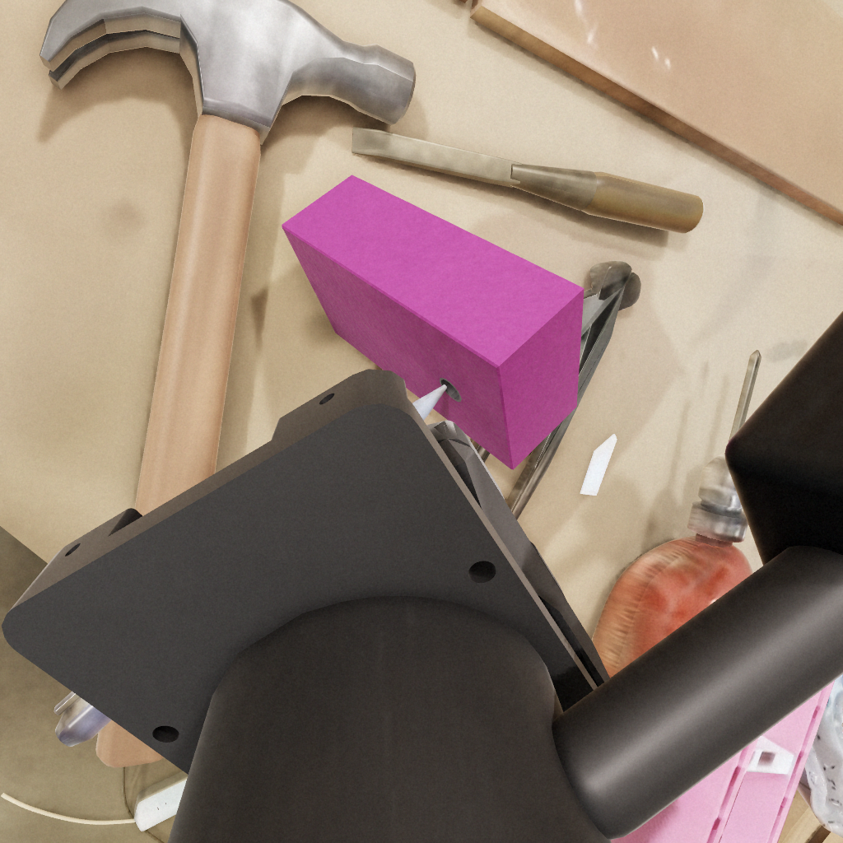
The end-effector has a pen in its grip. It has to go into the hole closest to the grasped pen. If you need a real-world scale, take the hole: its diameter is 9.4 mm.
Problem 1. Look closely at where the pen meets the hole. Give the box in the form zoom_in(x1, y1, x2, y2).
zoom_in(380, 350, 480, 450)
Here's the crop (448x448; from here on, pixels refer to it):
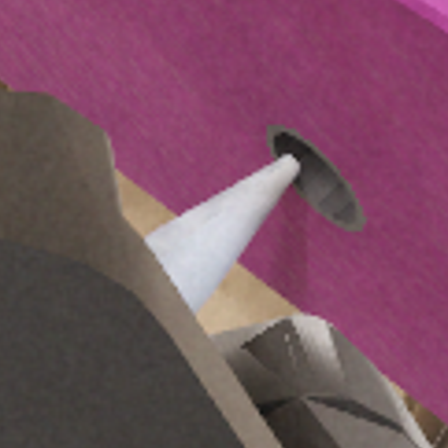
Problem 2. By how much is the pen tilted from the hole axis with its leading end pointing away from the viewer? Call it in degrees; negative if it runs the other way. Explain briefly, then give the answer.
Leading end at (292, 162)
10 mm back along its center line: (208, 240)
If it were straight, that would be at (203, 242)
The difference has a component of 4.2 px toward the viewer
At about 3.45 px/mm, that's 4.2 / 3.45 = 1.2 mm
Its back end leans asin(1.2 / 10) = 7° that way, so its leading end points away from the viewer
Answer: 7
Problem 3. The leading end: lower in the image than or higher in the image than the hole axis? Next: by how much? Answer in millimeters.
Higher, 2.1 mm
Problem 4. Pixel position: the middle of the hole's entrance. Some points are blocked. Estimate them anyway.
(314, 178)
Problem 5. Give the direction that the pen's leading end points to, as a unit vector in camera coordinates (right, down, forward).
[0.68, -0.64, 0.36]
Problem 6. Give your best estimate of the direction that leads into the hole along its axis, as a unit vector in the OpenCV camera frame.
[0.72, -0.65, 0.24]
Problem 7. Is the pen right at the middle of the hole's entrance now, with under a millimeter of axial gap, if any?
Yes
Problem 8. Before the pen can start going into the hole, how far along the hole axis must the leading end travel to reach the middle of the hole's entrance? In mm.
0.4 mm
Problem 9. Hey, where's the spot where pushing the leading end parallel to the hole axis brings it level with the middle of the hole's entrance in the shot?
(296, 159)
